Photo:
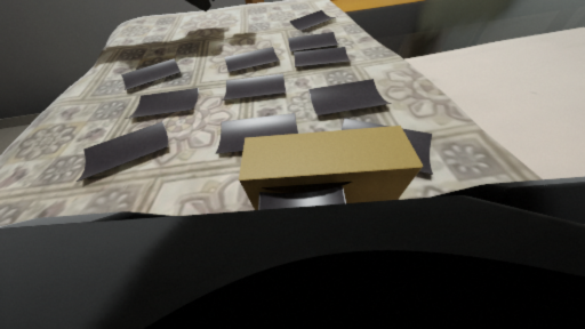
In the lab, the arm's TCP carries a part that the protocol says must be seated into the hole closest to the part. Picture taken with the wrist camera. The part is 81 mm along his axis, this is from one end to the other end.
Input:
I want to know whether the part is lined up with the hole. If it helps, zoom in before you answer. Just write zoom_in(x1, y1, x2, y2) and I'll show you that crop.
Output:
zoom_in(190, 90, 380, 280)
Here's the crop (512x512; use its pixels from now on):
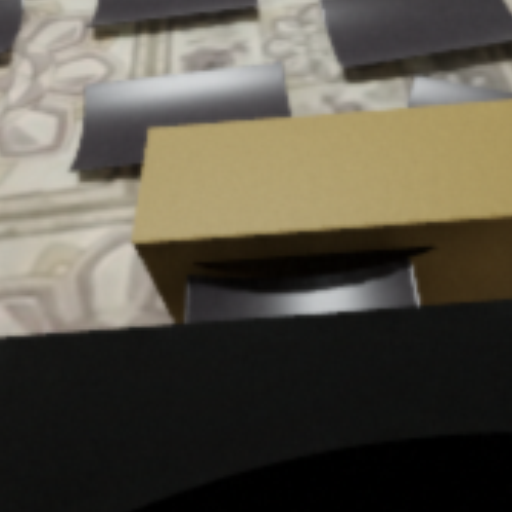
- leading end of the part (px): (298, 271)
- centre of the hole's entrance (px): (314, 266)
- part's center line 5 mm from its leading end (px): (300, 293)
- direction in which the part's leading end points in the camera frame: [-0.05, -0.86, 0.50]
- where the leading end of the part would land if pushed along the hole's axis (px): (298, 267)
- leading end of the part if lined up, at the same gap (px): (315, 270)
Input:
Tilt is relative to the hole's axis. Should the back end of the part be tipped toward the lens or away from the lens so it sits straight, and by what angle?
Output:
Toward the lens, 8°
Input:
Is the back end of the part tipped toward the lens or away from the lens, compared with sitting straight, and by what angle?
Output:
Away from the lens, 8°
